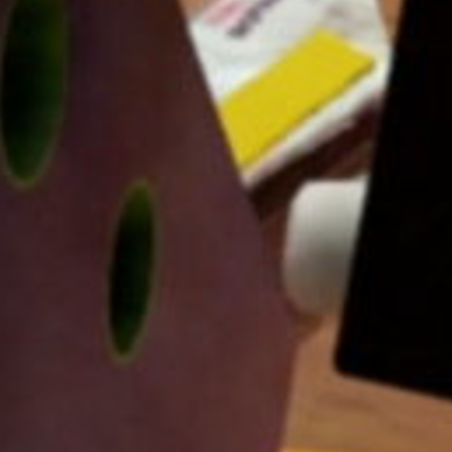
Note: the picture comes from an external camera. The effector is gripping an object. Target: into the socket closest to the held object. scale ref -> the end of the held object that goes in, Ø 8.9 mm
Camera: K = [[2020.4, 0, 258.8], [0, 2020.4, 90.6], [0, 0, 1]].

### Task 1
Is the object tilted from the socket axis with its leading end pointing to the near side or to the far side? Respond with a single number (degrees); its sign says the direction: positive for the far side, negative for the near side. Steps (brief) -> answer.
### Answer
Leading end at (284, 246)
10 mm back along its center line: (439, 257)
If it were straight, that would be at (439, 261)
The difference has a component of 0.1 px to the near side
At about 1.66 px/mm, that's 0.1 / 1.66 = 0.1 mm
Its rear end leans asin(0.1 / 10) = 1° that way, so its leading end points to the far side
So: 1
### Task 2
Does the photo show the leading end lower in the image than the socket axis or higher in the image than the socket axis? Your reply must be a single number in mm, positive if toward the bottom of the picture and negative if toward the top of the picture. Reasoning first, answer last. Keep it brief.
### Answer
Leading end at (284, 246), socket at (132, 270)
Gap along the axis ≈ 10.4 mm
Pushed straight in, it lands at (127, 230)
Its miss has a component of 39.3 px toward the top of the picture
Scale that way ≈ 15.26 px/mm
Offset = 39.3 / 15.26 = 2.6 mm
So: -2.6
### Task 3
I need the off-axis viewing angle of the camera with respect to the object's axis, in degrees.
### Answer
79°
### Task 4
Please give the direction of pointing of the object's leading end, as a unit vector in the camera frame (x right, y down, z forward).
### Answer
[-0.98, -0.06, 0.20]
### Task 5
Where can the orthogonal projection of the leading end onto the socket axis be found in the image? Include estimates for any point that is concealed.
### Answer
(286, 286)
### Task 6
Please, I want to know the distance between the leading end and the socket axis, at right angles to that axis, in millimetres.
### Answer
3.4 mm
